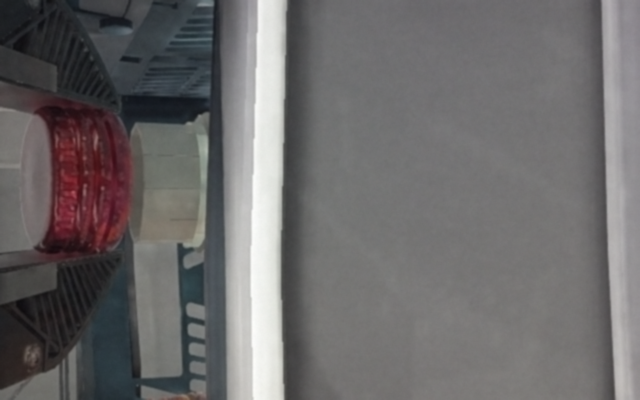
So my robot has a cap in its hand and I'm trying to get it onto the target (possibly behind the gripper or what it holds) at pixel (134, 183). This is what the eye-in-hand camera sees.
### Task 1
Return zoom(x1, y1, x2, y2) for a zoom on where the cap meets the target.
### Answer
zoom(0, 90, 220, 310)
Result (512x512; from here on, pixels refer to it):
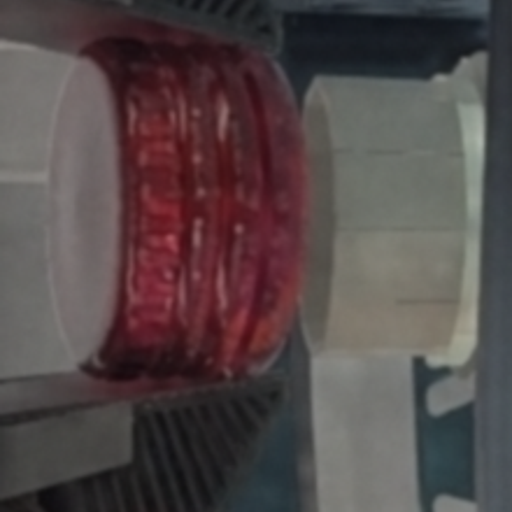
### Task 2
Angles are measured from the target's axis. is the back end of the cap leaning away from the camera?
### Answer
no
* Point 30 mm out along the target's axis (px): (32, 215)
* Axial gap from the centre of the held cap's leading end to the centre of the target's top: 6.6 mm
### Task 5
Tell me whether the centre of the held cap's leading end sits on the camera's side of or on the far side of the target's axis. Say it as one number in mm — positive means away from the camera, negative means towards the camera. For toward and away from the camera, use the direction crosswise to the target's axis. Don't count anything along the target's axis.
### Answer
-0.2
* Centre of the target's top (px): (313, 218)
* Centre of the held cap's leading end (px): (255, 213)
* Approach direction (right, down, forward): [0.91, 0.00, 0.41]
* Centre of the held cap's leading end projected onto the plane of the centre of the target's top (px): (313, 213)
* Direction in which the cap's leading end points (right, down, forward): [0.80, 0.00, 0.60]
